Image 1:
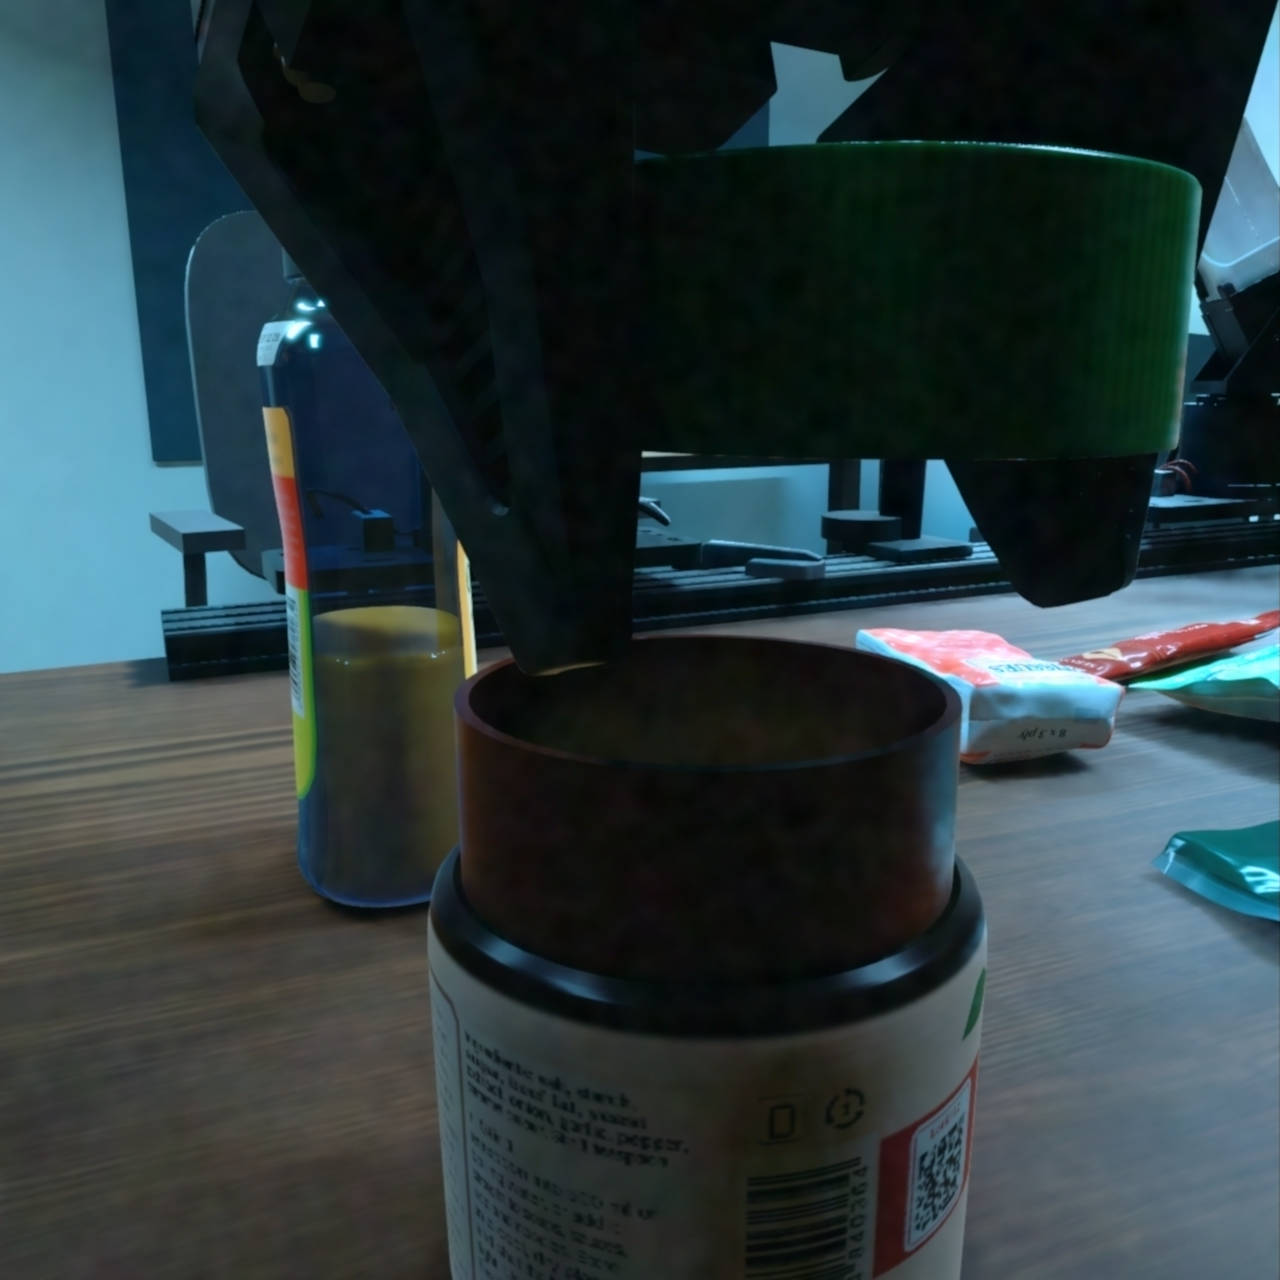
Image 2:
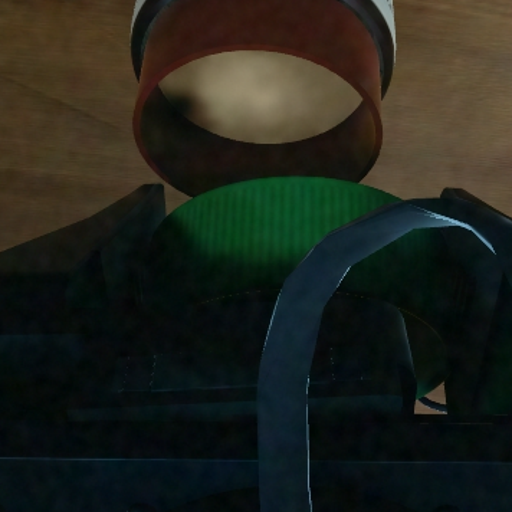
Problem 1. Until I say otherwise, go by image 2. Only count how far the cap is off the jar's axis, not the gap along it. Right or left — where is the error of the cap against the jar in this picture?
Right
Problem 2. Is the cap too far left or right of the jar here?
right
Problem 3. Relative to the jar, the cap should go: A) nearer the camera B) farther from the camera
A
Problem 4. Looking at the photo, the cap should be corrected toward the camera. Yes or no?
Yes
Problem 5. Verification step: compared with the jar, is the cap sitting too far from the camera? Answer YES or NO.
YES
